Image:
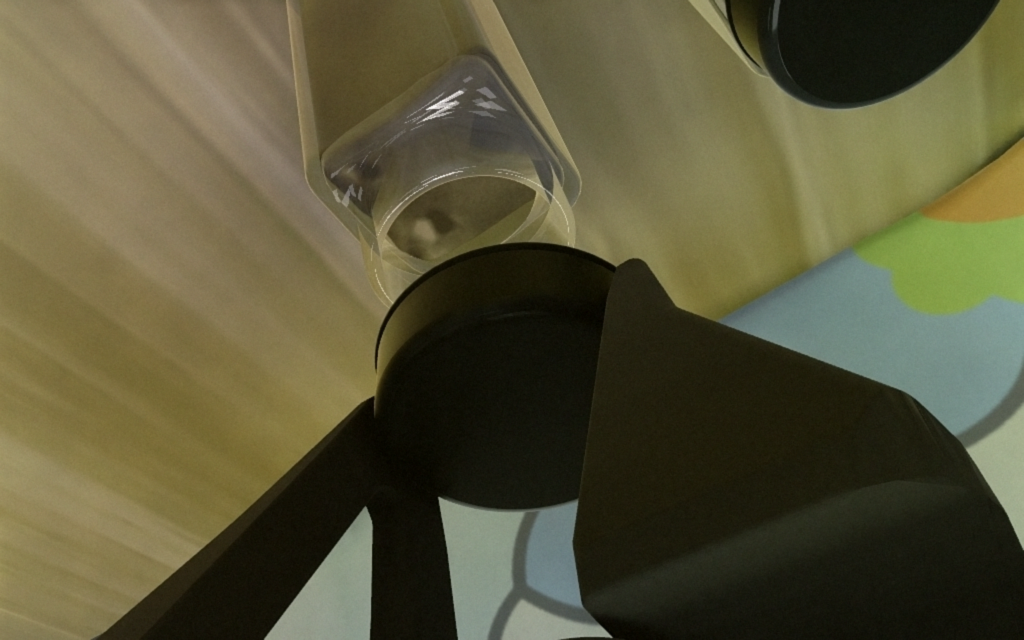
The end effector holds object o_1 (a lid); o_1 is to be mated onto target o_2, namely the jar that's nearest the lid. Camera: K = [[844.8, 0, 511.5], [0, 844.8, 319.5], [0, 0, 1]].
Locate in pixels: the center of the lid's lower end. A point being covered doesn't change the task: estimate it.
[518, 358]

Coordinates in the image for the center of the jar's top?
[473, 255]

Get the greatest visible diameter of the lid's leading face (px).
286 px

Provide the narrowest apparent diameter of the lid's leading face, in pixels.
212 px

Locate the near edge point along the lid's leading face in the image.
[485, 244]

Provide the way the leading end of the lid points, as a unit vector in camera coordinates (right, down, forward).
[-0.07, -0.63, 0.77]

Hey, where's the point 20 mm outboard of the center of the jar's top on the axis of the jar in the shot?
[498, 335]

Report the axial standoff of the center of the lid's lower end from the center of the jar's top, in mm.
26.0 mm

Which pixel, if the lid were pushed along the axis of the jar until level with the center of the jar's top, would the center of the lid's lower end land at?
[483, 251]

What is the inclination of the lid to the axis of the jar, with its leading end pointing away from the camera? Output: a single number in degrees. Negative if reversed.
+7.5

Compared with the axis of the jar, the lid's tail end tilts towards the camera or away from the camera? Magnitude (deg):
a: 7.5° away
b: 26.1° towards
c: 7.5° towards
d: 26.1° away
c

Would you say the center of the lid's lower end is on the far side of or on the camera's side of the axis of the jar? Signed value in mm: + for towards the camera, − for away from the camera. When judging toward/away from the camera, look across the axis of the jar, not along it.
+0.1

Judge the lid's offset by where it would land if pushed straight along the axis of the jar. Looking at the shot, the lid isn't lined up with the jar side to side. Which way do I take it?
Left

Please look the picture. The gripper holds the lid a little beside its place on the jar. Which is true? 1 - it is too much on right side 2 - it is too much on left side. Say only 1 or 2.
1

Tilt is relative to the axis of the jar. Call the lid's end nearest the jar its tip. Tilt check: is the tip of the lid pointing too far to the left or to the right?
right
